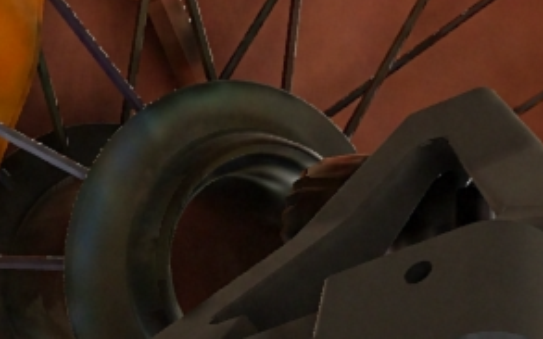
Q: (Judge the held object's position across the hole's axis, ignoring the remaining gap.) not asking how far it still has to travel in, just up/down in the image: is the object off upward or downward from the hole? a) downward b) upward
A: b

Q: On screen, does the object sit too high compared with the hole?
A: Yes

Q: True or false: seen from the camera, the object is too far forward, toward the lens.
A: False

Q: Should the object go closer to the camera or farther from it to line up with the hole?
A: Closer

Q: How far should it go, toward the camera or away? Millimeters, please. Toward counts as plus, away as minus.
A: +7.3 mm

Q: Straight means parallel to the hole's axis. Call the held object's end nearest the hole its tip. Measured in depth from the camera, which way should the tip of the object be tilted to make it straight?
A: Away from the camera
